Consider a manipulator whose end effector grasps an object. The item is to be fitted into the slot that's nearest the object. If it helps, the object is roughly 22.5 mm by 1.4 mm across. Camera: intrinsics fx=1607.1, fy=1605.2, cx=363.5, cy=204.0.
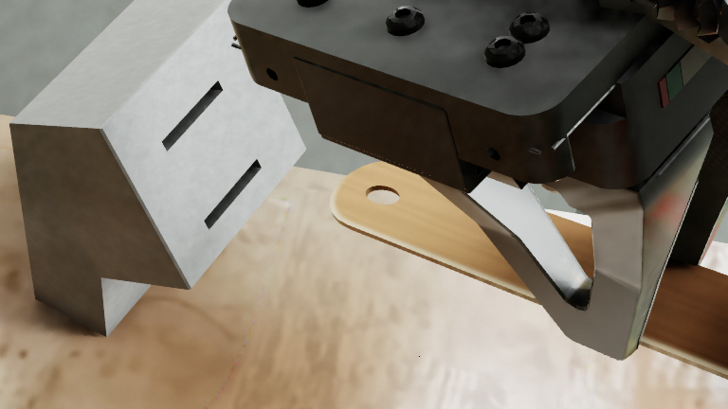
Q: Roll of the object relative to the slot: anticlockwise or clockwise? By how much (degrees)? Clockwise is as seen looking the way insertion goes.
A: 1.0° anticlockwise
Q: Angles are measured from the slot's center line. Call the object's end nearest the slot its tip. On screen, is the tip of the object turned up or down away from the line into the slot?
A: up
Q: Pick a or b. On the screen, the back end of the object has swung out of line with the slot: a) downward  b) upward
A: a
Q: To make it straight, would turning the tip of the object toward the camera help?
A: Yes
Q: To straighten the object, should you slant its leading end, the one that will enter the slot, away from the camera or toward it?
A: toward
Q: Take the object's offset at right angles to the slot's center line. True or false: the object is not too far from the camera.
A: True
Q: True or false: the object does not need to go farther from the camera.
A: False
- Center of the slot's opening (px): (233,193)
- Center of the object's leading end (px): (342,181)
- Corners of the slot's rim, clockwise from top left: (256,158), (261,167), (208,230), (203,220)
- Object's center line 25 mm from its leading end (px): (422,211)
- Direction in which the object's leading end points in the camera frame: [-0.72, -0.28, 0.63]
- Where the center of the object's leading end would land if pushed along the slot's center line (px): (229,173)
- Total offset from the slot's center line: 5.4 mm
